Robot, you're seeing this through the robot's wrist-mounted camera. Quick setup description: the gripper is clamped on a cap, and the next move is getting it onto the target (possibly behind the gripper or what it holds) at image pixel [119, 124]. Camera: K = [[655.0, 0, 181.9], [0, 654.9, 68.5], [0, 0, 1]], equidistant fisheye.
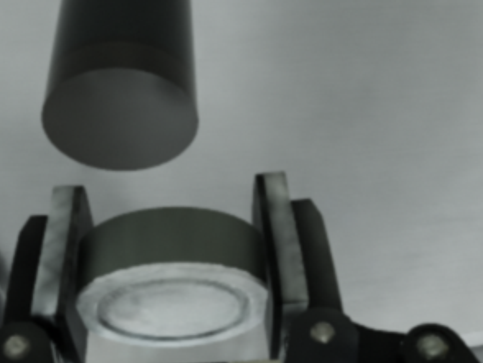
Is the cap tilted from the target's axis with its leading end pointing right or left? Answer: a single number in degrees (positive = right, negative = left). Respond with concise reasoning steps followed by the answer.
Leading end at (171, 257)
10 mm back along its center line: (173, 300)
If it were straight, that would be at (172, 299)
The difference has a component of 0.8 px right
At about 4.92 px/mm, that's 0.8 / 4.92 = 0.2 mm
Its rear end leans asin(0.2 / 10) = 1° that way, so its leading end points left
Answer: -1
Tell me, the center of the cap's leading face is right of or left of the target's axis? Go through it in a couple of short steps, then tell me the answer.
Leading end at (171, 257), target at (119, 124)
Gap along the axis ≈ 40.3 mm
Pushed straight on, it lands at (168, 115)
Its miss has a component of 48.3 px right
Scale that way ≈ 3.97 px/mm
Offset = 48.3 / 3.97 = 12.2 mm
Answer: Right
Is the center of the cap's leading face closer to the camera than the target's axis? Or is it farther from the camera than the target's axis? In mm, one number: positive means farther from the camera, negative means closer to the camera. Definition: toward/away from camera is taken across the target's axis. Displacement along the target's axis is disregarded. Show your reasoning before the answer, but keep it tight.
Leading end at (171, 257), target at (119, 124)
Gap along the axis ≈ 40.3 mm
Pushed straight on, it lands at (168, 115)
Its miss has a component of 10.0 px closer to the camera
Scale that way ≈ 2.6 px/mm
Offset = 10.0 / 2.6 = 3.8 mm
Answer: -3.8
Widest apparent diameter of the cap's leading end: 190 px
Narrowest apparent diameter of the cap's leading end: 90 px
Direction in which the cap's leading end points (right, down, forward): [-0.05, -0.71, 0.70]
